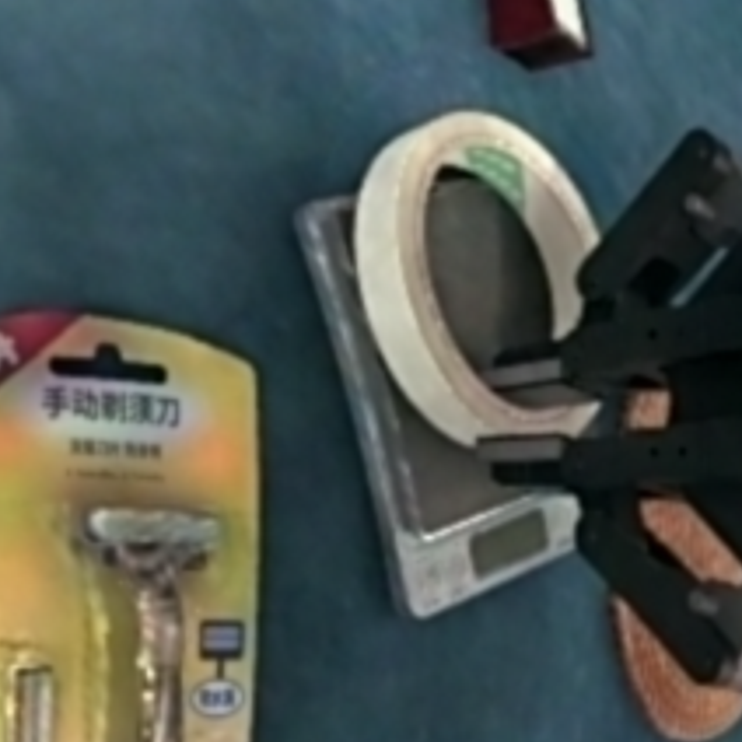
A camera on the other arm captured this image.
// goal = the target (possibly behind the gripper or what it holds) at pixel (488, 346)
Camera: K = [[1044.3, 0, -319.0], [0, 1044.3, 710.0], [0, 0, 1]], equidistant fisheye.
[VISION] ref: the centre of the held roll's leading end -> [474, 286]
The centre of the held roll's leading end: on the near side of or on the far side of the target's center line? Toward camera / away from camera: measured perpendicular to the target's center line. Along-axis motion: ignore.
near side
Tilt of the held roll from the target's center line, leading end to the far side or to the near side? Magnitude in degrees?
3° to the far side
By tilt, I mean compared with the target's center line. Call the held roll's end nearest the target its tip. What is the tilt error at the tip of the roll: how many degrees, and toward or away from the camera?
3° away from the camera
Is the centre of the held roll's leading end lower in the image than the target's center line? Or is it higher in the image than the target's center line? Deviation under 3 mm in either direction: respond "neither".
higher
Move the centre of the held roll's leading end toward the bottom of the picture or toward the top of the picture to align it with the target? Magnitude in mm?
18 mm down
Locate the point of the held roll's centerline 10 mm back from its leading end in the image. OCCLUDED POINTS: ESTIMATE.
[495, 281]
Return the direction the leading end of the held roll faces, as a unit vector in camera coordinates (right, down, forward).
[-0.02, -0.17, 0.99]
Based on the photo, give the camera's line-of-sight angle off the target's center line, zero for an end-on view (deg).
49
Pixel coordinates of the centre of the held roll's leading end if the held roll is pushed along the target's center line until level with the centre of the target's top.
[463, 289]
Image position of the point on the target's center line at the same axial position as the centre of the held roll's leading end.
[499, 344]
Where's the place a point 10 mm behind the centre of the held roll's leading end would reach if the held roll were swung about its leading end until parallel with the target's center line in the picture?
[496, 281]
